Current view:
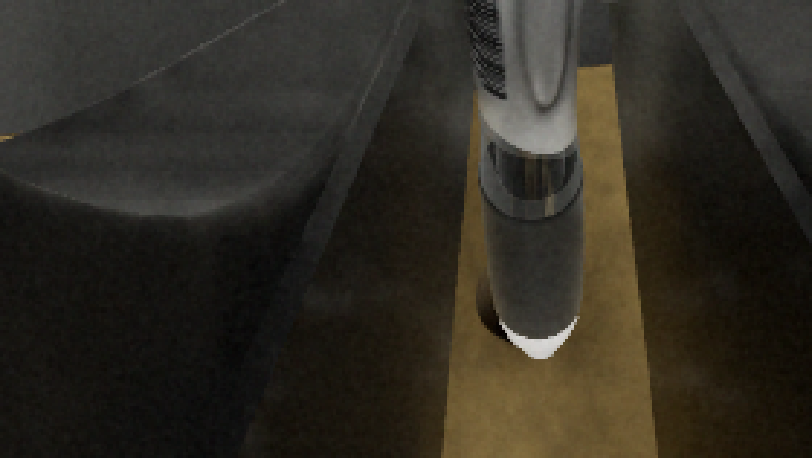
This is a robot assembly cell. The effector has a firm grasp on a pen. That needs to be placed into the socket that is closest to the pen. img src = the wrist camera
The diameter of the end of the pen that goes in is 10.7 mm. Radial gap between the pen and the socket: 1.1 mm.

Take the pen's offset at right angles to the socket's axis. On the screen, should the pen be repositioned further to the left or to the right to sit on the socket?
It should be repositioned further to the left.
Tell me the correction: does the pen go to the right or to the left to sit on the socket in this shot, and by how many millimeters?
To the left, 1 millimeter
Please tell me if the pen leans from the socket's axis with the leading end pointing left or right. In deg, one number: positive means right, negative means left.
-1
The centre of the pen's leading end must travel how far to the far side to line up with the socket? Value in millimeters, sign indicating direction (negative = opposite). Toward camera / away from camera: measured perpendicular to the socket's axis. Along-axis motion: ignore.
7
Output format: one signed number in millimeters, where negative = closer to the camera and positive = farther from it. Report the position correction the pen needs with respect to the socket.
7
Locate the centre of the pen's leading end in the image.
(540, 344)
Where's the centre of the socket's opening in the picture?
(524, 295)
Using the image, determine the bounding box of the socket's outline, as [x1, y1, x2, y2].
[475, 247, 573, 344]
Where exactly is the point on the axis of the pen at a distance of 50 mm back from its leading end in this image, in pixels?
(532, 187)
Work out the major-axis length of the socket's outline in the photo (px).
99 px
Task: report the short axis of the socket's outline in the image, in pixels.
96 px
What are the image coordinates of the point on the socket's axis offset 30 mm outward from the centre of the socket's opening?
(512, 203)
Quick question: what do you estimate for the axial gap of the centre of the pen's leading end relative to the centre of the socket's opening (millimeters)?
0 mm
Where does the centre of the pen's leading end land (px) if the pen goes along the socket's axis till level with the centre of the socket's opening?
(540, 344)
